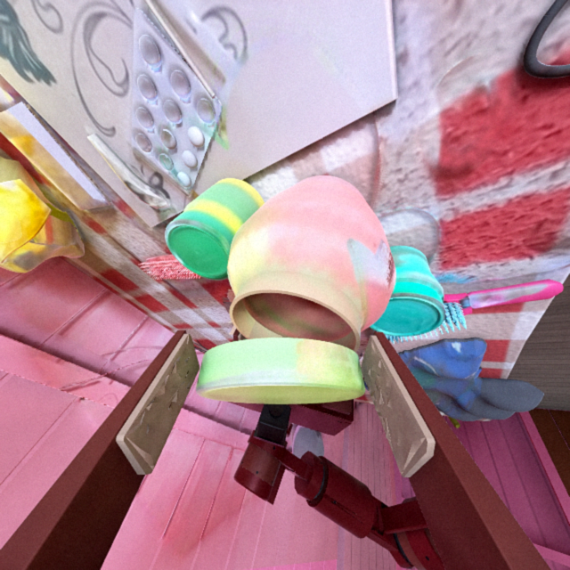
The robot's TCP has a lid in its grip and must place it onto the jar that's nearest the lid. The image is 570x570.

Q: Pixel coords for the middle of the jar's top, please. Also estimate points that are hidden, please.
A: (290, 333)
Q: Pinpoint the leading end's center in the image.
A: (281, 364)
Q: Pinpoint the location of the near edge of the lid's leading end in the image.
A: (290, 337)
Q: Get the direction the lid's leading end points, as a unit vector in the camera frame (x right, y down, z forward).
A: [0.00, -0.81, 0.58]
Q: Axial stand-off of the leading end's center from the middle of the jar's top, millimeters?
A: 16.9 mm
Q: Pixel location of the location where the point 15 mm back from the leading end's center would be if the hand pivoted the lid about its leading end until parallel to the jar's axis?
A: (273, 392)
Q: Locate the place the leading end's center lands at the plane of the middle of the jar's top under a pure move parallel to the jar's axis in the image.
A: (288, 337)
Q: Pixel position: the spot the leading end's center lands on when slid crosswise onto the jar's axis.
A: (282, 361)
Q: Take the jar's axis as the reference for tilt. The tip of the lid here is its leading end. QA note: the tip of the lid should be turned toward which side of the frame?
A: Right
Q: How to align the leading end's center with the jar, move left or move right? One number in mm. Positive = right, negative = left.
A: 0.4
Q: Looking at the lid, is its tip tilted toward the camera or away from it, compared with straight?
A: toward
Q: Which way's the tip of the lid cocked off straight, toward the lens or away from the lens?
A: Toward
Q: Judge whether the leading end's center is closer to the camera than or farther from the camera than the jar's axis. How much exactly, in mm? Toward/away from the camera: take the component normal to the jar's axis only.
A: Farther, 5.7 mm
